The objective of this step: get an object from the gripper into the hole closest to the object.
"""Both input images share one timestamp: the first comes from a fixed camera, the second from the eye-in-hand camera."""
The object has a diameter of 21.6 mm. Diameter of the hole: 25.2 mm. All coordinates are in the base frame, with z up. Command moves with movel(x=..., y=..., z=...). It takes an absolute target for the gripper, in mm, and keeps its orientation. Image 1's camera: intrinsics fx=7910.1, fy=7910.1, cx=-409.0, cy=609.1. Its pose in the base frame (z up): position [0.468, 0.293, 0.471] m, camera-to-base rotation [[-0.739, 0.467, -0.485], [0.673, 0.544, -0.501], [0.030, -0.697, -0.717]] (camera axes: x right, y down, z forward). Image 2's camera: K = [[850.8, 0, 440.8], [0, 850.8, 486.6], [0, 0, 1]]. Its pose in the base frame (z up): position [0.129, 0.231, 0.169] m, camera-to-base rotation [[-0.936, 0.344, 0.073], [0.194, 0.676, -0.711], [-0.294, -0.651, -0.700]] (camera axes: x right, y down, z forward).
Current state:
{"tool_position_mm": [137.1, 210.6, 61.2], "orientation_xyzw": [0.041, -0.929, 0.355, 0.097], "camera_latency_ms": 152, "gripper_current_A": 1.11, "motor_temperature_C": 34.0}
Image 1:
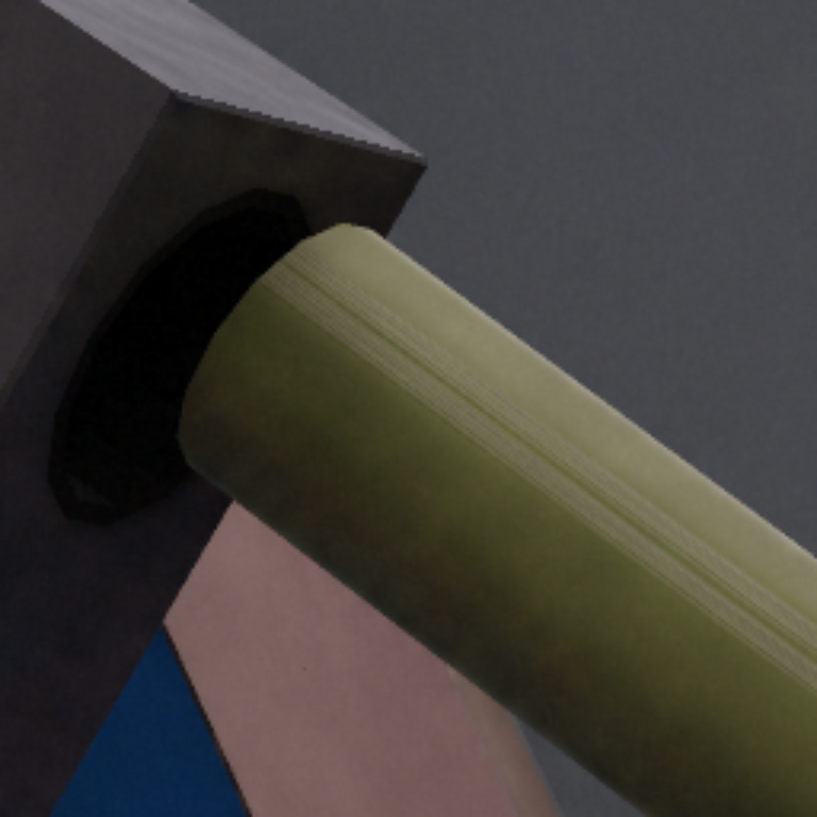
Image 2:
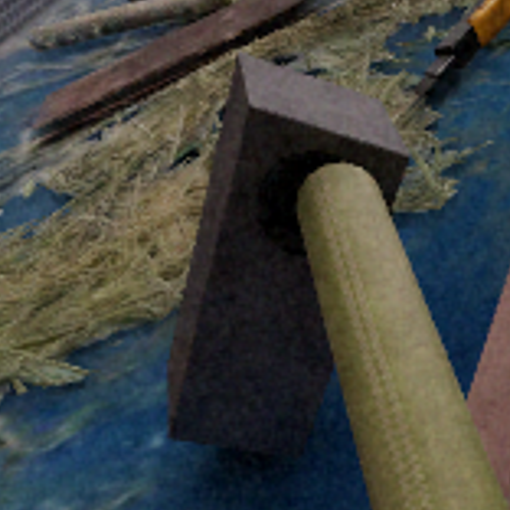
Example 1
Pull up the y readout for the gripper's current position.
210.6
